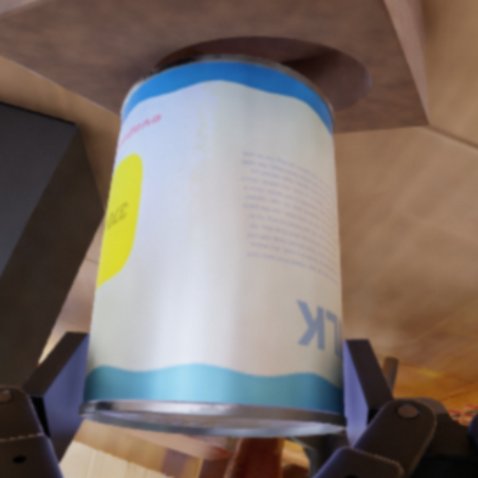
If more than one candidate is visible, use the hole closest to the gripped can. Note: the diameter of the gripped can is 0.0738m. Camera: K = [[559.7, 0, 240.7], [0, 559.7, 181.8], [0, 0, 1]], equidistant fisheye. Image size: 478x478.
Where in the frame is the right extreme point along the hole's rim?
[368, 91]

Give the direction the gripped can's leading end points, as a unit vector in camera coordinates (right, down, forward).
[0.03, -0.87, 0.49]

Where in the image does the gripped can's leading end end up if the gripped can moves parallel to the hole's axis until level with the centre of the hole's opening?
[228, 91]

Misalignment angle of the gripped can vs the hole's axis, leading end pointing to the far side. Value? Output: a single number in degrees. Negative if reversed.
17.0

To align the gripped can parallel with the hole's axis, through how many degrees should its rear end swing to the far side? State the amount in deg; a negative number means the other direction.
17.0

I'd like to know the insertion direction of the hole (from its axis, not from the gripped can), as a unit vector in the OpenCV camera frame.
[0.03, -0.98, 0.22]

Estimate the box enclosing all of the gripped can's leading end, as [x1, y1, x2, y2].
[122, 53, 333, 177]

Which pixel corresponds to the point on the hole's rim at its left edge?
[150, 84]

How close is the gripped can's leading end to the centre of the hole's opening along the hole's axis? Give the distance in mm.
12.4 mm

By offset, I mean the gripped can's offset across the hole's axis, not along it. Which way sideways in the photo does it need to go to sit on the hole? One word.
right

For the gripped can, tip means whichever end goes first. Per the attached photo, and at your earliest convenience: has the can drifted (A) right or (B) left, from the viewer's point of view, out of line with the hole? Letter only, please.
B

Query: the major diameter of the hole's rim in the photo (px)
221 px

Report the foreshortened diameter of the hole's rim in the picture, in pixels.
85 px

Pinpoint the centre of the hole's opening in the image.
[260, 86]

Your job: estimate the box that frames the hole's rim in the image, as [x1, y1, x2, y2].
[150, 36, 371, 121]

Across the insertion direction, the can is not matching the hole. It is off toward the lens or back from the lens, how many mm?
Back from the lens, 5.4 mm.

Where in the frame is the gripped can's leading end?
[227, 125]

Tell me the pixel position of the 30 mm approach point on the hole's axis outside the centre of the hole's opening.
[259, 171]

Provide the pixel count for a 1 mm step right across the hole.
2.9

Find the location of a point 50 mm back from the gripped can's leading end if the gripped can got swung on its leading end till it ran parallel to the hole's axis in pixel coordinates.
[222, 269]
